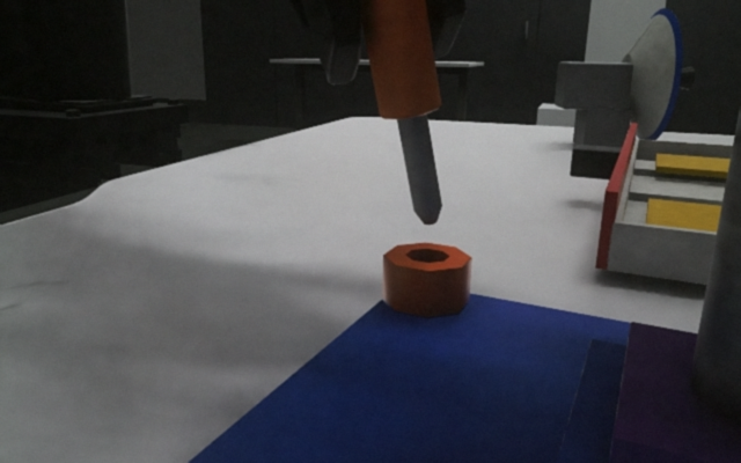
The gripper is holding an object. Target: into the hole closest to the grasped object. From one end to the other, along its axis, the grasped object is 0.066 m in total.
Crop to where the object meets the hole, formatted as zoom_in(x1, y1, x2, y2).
zoom_in(330, 110, 530, 310)
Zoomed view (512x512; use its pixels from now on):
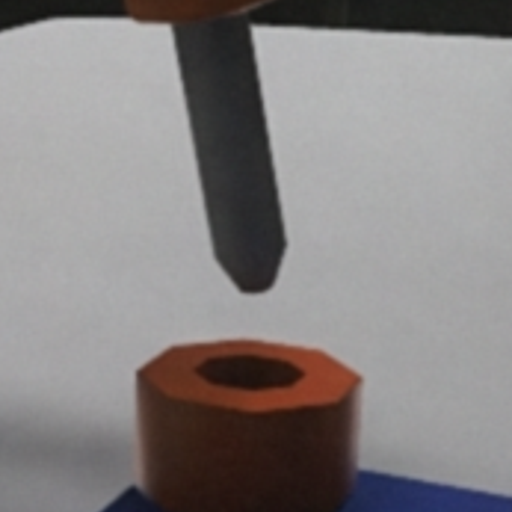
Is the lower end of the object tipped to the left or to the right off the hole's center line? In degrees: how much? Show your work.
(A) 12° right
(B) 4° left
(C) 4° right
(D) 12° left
Lower end at (257, 288)
20 mm back along its center line: (221, 87)
If it were straight, that would be at (266, 80)
The difference has a component of 44.2 px to the left
At about 10.93 px/mm, that's 44.2 / 10.93 = 4.0 mm
Its top leans asin(4.0 / 20) = 12° that way, so its lower end points to the right
=> A
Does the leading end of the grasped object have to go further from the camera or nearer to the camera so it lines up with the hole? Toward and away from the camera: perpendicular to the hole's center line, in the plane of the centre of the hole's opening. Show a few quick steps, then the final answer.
Lower end at (257, 288), hole at (249, 372)
Gap along the axis ≈ 7.5 mm
Pushed straight in, it lands at (253, 362)
Its miss has a component of 9.4 px further from the camera
Scale that way ≈ 3.28 px/mm
Offset = 9.4 / 3.28 = 2.9 mm
=> Nearer
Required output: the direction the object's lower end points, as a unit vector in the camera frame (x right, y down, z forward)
[0.20, 0.92, 0.35]
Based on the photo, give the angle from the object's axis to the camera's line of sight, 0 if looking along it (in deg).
69
